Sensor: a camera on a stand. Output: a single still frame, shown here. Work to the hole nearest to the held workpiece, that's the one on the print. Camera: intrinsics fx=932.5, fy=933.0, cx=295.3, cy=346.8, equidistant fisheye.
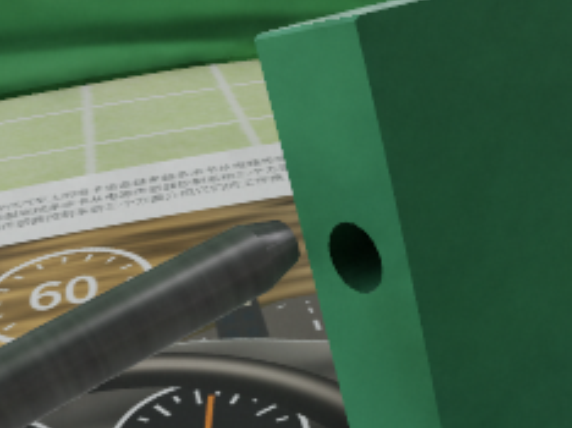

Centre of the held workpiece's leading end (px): [284, 241]
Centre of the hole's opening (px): [354, 258]
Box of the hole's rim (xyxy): [328, 222, 382, 293]
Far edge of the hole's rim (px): [334, 267]
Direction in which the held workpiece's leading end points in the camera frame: [0.76, -0.45, 0.47]
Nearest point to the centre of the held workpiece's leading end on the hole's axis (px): [296, 286]
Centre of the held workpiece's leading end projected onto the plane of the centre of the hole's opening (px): [343, 215]

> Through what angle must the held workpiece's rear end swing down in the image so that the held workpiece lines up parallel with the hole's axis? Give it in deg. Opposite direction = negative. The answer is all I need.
-2.5

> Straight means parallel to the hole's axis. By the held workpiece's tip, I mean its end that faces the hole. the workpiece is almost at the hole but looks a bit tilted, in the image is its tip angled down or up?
its tip is angled up.

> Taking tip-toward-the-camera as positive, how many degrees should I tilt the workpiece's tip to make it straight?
-3.9 degrees

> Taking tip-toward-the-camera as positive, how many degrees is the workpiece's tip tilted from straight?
3.9 degrees

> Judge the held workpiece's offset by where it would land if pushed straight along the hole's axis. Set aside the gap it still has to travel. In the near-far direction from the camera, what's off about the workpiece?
It's too near the camera.

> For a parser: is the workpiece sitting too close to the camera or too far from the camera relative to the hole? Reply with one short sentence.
It is too close to the camera.
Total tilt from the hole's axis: 4.6 degrees
